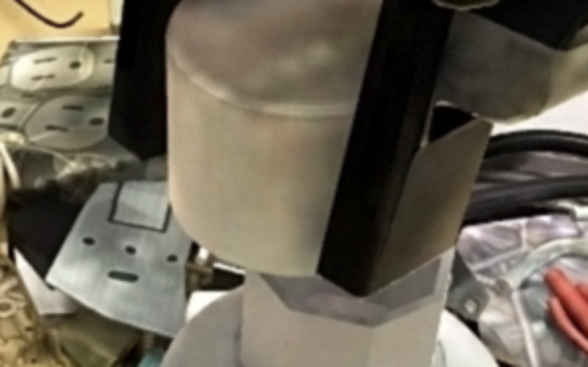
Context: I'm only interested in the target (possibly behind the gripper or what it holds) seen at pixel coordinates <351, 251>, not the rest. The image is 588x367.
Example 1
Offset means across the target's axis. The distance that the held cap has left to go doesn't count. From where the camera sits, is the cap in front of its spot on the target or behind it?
behind
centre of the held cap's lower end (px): (292, 192)
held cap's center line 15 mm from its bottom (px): (298, 99)
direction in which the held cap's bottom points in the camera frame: [0.05, 0.76, 0.65]
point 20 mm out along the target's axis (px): (367, 127)
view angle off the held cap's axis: 50°
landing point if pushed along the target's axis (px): (290, 215)
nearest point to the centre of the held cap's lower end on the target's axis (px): (354, 227)
